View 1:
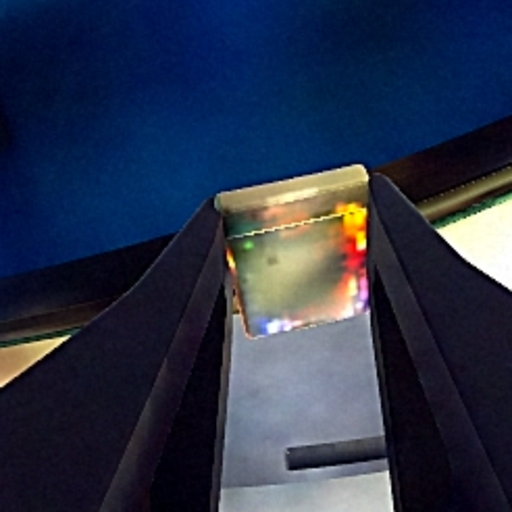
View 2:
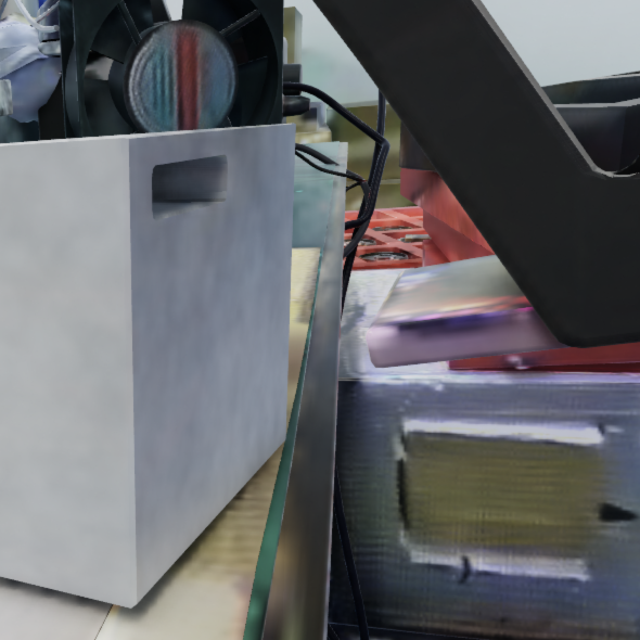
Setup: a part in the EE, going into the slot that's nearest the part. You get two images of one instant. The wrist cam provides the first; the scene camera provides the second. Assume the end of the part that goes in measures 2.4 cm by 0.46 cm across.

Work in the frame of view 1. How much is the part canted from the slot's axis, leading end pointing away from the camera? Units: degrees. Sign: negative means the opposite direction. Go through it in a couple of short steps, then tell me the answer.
Leading end at [310, 319]
30 mm back along its center line: [293, 202]
If it were straight, that would be at [290, 180]
The difference has a component of 18.2 px toward the camera
At about 2.96 px/mm, that's 18.2 / 2.96 = 6.1 mm
Its back end leans asin(6.1 / 30) = 12° that way, so its leading end points away from the camera
Final answer: 12
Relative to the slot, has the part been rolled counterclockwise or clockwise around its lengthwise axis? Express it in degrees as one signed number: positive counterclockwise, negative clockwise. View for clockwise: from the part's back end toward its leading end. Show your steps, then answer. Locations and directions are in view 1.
Across its leading end, its midline runs from [245, 332] to [373, 303]
Matched to the slot, that would run from [244, 326] to [375, 310]
So it's rolled about 8° counterclockwise
Final answer: 8
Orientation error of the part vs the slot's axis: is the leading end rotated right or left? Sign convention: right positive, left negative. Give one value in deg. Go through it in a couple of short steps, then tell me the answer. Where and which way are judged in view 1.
Leading end at [310, 319]
30 mm back along its center line: [293, 202]
If it were straight, that would be at [290, 180]
The difference has a component of 1.2 px right
At about 6.25 px/mm, that's 1.2 / 6.25 = 0.2 mm
Its back end leans asin(0.2 / 30) = 0° that way
Final answer: 0
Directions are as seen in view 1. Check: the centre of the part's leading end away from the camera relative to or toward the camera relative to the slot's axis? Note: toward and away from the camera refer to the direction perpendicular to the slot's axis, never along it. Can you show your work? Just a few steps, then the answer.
View 1: leading end at [310, 319], slot at [354, 451]
View 2: leading end at [384, 316], slot at [193, 185]
Let g be the gap along the axis, d the offset away from view 1's camera, and s the offset to the right in view 1
s ≈ -4.9 mm
In view 1 it looks 25.8 mm out along the axis: 0.63 g + 0.77 d + 0.02 s = 25.8
In view 2 it looks 22.1 mm out along the axis: 0.94 g + 0.02 d - 0.34 s = 22.1
Solving: g = 21.4 mm, d = 16.1 mm
Final answer: away
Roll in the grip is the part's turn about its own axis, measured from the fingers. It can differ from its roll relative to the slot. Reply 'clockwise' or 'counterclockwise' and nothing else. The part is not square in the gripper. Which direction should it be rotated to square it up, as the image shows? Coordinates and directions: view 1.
clockwise
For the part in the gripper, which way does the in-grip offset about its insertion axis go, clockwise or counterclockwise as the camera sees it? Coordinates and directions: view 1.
counterclockwise
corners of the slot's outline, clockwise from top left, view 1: [283, 447], [420, 428], [426, 451], [284, 471]
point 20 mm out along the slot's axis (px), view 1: [346, 379]
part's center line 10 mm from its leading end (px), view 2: [482, 302]
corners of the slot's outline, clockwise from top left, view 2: [151, 165], [227, 154], [227, 200], [152, 221]
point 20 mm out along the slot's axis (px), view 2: [372, 179]
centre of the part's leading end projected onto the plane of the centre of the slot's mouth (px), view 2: [206, 308]
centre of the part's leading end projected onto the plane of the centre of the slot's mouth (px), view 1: [320, 396]
